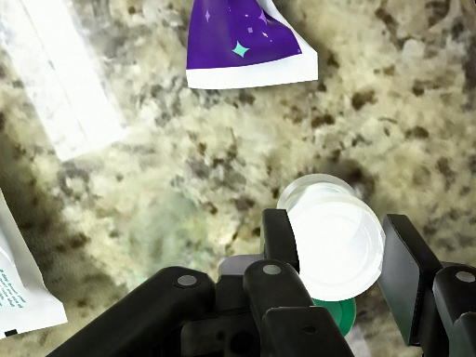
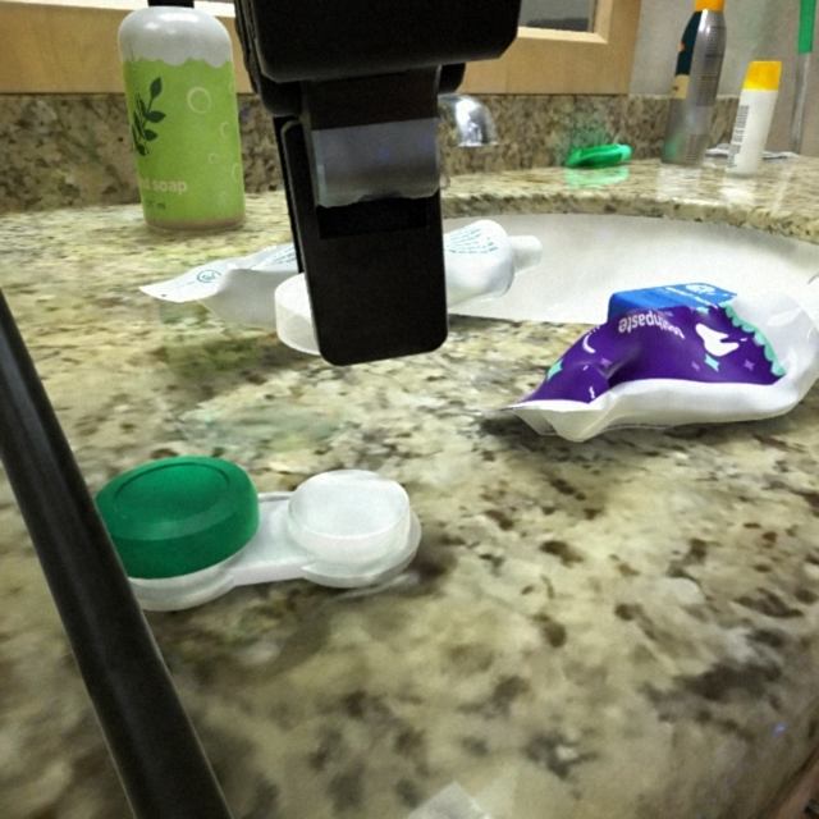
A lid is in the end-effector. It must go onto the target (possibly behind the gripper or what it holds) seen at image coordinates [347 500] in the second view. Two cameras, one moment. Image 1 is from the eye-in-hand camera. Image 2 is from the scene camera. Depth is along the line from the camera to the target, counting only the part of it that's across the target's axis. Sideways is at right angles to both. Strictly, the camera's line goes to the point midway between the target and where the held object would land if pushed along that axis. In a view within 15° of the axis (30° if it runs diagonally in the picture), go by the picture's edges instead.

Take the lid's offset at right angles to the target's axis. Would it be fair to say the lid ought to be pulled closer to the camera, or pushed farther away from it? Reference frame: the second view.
pulled
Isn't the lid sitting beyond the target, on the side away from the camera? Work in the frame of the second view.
Yes
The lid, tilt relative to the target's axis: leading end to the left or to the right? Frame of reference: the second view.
Right
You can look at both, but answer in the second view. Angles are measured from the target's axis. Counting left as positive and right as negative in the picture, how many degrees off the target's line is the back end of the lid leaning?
3°
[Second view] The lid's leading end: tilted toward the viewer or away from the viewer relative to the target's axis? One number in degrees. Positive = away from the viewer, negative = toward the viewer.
2
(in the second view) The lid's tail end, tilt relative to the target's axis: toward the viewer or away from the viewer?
Toward
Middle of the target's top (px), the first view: x=320, y=219
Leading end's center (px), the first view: x=329, y=242
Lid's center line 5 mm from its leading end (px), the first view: x=332, y=249
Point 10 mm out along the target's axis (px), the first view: x=323, y=227
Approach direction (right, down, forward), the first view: [0.04, -0.22, 0.98]
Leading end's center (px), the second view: x=362, y=323
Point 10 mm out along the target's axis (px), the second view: x=346, y=459
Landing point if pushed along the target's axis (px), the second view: x=365, y=494
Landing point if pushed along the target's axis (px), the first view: x=317, y=208
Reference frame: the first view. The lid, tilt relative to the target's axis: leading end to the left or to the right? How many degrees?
0°
